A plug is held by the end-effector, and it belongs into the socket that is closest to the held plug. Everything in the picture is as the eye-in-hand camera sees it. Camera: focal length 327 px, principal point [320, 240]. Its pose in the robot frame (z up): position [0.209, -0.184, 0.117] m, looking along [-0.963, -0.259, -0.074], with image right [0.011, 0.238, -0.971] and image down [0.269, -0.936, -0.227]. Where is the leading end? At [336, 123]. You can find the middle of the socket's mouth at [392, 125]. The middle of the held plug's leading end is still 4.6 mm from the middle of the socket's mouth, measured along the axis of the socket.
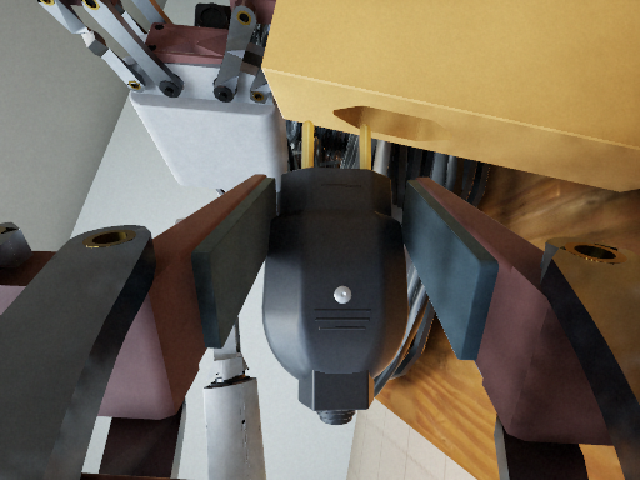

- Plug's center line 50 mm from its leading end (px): [336, 275]
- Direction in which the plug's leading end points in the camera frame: [0.01, -0.99, 0.13]
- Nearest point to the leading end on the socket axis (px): [389, 138]
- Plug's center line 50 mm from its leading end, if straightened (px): [302, 270]
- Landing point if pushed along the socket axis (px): [340, 109]
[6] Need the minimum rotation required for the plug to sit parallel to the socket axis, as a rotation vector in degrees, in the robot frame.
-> [-11, -3, -9]
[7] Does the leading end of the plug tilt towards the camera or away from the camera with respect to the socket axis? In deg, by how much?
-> Away, 8°
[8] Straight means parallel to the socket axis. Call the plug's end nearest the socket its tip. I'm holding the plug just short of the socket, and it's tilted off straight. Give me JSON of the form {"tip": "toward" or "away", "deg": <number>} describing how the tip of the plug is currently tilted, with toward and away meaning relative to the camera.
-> {"tip": "away", "deg": 8}
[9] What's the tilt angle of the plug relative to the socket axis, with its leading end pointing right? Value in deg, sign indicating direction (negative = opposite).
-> -13
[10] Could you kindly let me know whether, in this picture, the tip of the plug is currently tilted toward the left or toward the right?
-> The tip is tilted toward the left.
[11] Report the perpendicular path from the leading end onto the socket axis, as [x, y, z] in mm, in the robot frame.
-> [-1.2, -0.3, -18.5]
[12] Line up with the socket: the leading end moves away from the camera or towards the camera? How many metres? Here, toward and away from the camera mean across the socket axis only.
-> Away, 0.004 m
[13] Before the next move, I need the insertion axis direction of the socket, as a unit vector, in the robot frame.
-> [-0.25, 0.97, 0.00]
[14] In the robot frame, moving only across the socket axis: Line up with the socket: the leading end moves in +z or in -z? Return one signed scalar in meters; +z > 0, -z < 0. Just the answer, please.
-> -0.018
